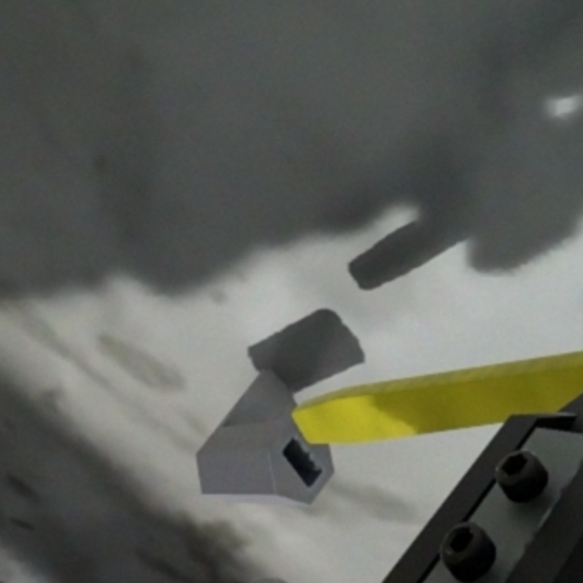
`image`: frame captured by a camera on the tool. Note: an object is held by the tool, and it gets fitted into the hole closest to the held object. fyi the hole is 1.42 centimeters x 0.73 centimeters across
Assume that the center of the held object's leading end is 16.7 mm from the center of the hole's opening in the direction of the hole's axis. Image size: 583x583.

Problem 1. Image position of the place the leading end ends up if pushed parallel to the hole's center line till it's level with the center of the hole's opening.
(269, 426)
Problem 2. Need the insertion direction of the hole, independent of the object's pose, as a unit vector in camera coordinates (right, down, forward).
[-0.68, 0.27, 0.68]
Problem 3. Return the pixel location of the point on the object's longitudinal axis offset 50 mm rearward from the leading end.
(445, 402)
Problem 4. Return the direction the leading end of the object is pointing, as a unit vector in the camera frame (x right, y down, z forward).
[-0.67, 0.28, 0.69]
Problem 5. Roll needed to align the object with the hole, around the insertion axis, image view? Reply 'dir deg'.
ccw 7
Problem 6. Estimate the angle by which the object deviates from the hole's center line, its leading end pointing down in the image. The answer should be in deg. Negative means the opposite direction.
1
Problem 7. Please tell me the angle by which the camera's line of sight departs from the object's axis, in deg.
36°
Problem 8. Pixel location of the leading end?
(305, 422)
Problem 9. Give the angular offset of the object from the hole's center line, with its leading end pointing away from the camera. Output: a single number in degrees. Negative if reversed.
1
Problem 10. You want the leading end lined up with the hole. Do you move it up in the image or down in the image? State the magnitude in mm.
down, 10.2 mm
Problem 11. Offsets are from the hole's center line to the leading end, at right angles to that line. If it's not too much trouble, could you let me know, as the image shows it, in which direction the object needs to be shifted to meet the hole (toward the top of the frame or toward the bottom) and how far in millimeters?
Toward the bottom of the frame, 10.2 mm
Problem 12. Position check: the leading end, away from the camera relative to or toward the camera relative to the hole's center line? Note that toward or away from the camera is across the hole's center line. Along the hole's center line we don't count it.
toward
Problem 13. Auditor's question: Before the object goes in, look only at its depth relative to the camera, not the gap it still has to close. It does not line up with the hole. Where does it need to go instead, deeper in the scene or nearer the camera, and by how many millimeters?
Deeper in the scene, 10.8 mm
